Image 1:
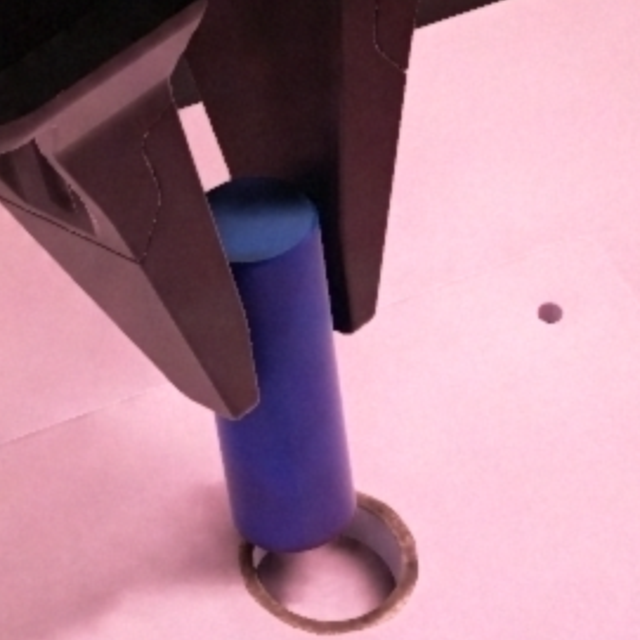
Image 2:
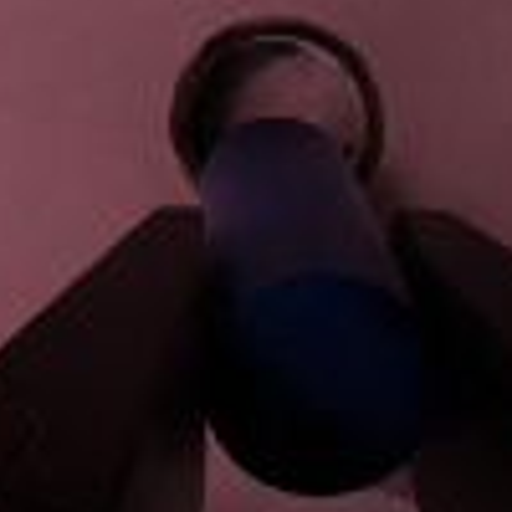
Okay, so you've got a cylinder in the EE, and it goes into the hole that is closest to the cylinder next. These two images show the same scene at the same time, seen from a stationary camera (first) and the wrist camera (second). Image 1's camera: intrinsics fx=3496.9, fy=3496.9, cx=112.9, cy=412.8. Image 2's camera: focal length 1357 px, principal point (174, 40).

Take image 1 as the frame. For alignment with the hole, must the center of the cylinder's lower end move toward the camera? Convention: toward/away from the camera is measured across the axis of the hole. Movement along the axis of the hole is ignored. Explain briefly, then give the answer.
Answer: Leading end at (293, 509), hole at (327, 558)
Gap along the axis ≈ 3.3 mm
Pushed straight in, it lands at (292, 523)
Its miss has a component of 30.6 px away from the camera
Scale that way ≈ 6.65 px/mm
Offset = 30.6 / 6.65 = 4.6 mm
Answer: yes
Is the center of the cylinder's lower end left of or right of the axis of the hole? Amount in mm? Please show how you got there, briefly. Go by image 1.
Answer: Leading end at (293, 509), hole at (327, 558)
Gap along the axis ≈ 3.3 mm
Pushed straight in, it lands at (292, 523)
Its miss has a component of 39.3 px left
Scale that way ≈ 7.99 px/mm
Offset = 39.3 / 7.99 = 4.9 mm
Answer: left, 4.9 mm
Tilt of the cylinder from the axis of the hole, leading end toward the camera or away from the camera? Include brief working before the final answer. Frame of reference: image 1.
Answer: If it were straight, the cylinder would be seen about 34° from end-on
It's seen about 43° from end-on
Its rear end leans 43 - 34 = 9° away from the camera, so its leading end points toward the camera
Answer: toward
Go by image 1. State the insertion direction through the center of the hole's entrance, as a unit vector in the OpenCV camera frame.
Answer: [-0.01, 0.58, 0.81]
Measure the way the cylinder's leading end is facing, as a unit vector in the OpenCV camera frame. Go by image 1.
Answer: [0.14, 0.70, 0.70]
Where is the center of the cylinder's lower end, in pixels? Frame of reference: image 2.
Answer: (276, 190)
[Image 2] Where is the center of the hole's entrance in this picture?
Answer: (277, 123)
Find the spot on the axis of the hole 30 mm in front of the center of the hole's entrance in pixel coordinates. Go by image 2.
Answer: (298, 121)
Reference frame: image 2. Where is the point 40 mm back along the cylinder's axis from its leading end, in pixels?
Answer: (309, 337)
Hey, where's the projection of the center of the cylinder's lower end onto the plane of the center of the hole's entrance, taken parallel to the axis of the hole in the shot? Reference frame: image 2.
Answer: (275, 188)
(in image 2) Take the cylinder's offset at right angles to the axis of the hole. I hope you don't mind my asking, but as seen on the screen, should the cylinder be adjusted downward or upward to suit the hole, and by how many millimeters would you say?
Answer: Upward, 6.7 mm
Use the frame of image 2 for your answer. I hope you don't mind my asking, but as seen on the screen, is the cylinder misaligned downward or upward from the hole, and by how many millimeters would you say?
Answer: Downward, 6.7 mm
